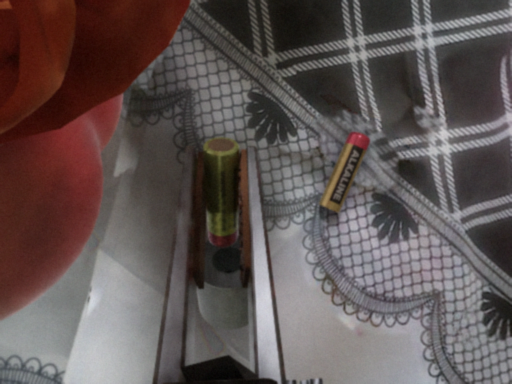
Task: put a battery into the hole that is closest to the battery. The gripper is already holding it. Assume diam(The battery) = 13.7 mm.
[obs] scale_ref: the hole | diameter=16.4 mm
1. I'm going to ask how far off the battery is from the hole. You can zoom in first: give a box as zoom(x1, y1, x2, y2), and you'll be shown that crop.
zoom(150, 170, 300, 320)
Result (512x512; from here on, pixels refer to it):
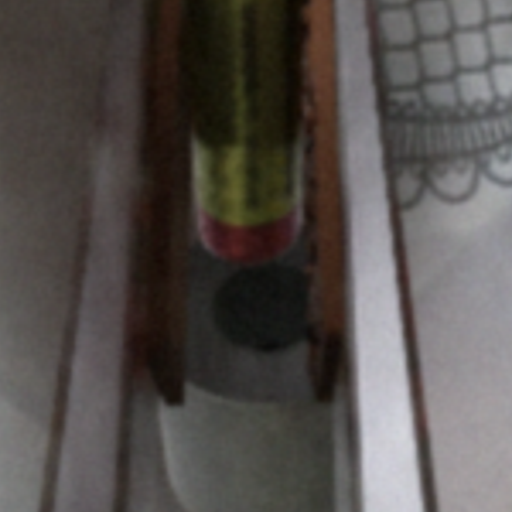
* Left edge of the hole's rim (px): x=210, y=309
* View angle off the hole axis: 41.2°
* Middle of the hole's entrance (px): x=268, y=305
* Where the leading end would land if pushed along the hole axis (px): x=254, y=311
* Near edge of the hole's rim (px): x=270, y=350
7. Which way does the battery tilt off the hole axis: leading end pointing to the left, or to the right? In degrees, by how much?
Left, 1.4°
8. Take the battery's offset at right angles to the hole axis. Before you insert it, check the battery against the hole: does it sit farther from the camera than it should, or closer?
Closer
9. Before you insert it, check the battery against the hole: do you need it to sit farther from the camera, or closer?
Farther
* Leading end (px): x=250, y=240
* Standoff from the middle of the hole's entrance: 14.7 mm
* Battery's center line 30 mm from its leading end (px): x=246, y=61
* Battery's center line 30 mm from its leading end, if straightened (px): x=240, y=65
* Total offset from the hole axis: 2.3 mm
